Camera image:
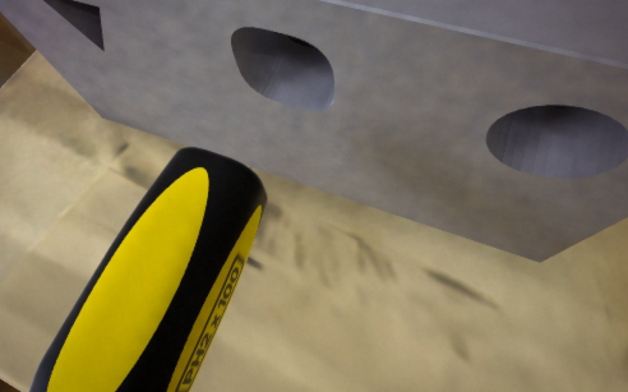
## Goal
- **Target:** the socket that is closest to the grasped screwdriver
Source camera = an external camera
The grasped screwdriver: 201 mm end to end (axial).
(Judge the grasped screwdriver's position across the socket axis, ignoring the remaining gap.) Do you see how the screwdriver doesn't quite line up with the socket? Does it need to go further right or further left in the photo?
It needs to go further right.

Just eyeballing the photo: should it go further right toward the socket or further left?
It should go further right.

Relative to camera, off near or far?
Far
